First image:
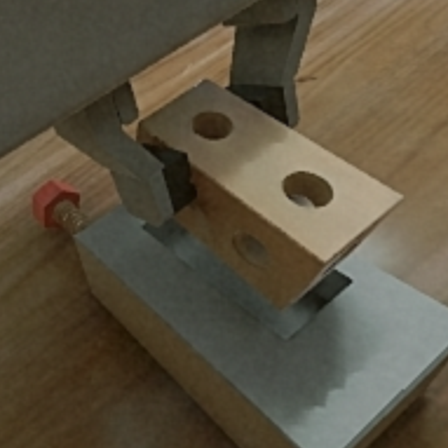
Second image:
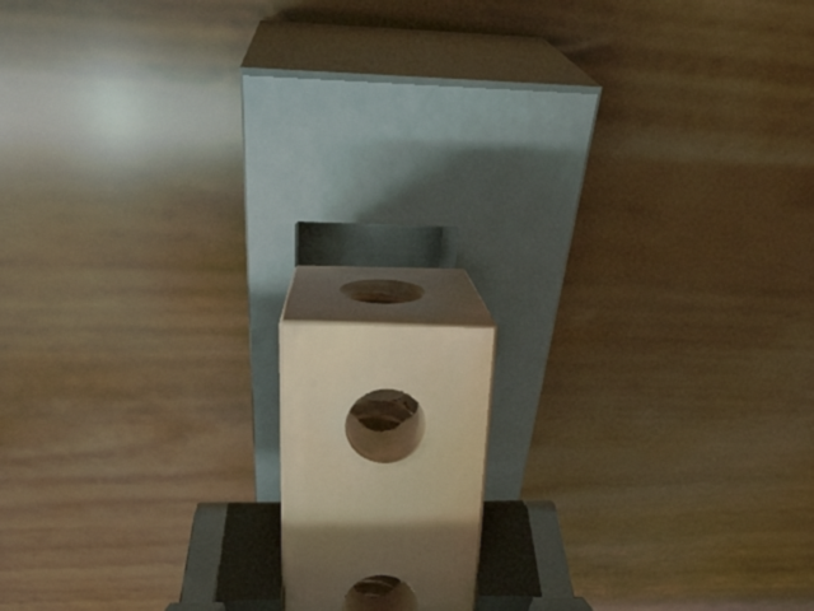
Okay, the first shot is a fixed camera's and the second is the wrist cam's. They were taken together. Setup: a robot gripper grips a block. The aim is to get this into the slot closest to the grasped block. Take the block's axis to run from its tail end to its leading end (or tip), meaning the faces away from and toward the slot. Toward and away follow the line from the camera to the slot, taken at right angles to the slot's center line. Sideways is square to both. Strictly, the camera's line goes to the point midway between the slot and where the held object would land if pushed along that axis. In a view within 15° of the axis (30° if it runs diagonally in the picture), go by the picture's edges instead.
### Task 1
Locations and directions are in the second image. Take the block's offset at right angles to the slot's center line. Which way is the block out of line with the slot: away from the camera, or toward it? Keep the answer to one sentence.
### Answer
It is out of line away from the camera.
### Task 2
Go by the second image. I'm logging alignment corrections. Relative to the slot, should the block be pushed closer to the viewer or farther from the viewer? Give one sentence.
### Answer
It should be pushed closer to the viewer.
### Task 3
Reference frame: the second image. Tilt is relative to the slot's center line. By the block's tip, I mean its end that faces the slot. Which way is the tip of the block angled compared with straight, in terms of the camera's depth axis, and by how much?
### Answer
Away from the camera, 13°
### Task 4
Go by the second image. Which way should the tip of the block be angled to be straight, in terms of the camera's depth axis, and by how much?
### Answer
Toward the camera, 13°
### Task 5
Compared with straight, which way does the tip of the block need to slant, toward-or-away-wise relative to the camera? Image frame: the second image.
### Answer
Toward the camera
